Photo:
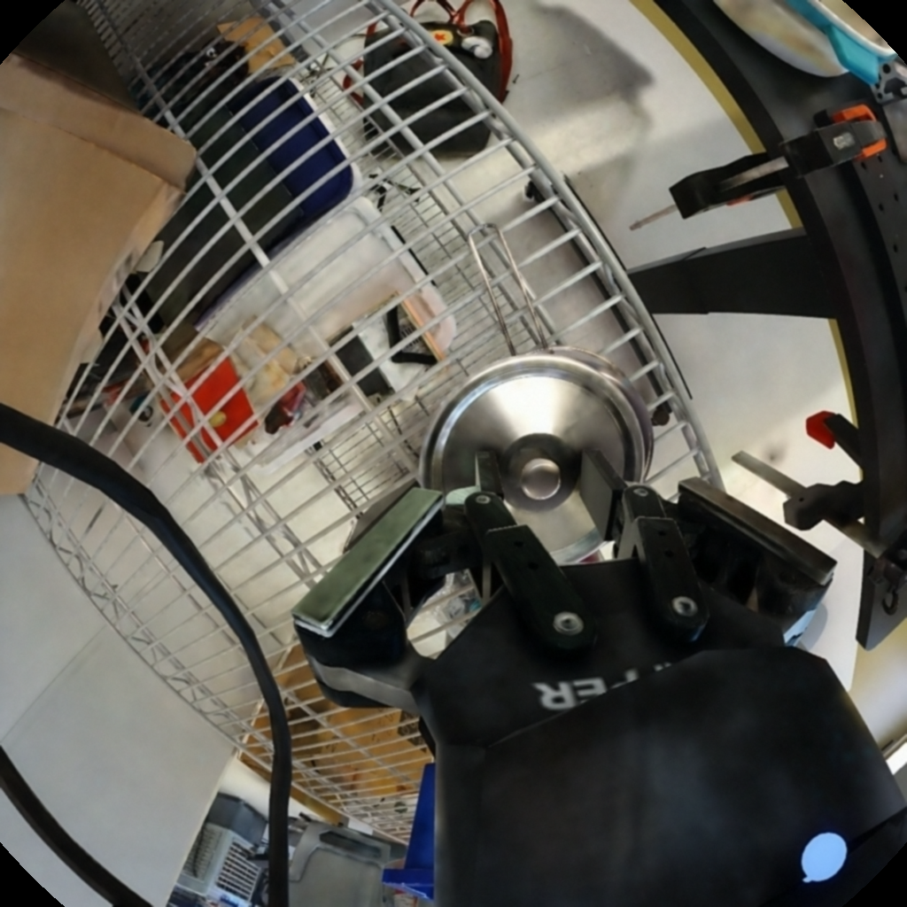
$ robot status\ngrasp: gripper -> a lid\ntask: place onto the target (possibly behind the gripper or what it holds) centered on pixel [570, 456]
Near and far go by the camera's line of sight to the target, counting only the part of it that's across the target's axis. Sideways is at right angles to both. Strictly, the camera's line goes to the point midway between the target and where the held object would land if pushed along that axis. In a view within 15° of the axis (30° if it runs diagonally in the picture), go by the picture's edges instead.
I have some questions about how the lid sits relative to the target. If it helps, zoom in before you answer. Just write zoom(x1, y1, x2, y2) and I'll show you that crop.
zoom(330, 270, 750, 690)
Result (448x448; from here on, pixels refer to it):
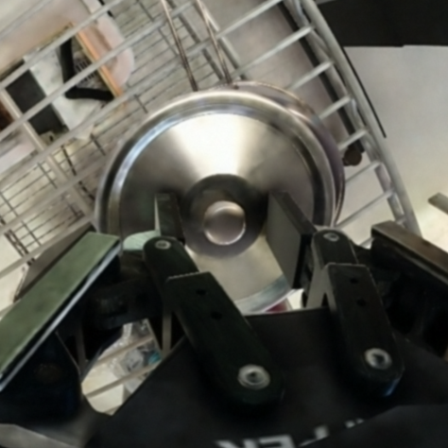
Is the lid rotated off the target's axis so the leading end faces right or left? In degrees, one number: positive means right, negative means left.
-3
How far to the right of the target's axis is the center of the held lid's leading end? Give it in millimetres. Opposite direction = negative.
-16.7
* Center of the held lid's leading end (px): (219, 214)
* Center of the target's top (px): (256, 198)
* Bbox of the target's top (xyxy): [159, 101, 344, 283]
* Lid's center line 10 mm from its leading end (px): (224, 222)
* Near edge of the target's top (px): (210, 113)
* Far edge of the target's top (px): (292, 271)
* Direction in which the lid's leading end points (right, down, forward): [0.01, -0.27, 0.96]
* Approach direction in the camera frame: [0.05, -0.32, 0.95]
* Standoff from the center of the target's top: 13.0 mm
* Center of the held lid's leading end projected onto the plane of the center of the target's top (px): (215, 203)
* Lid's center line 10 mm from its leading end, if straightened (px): (223, 223)
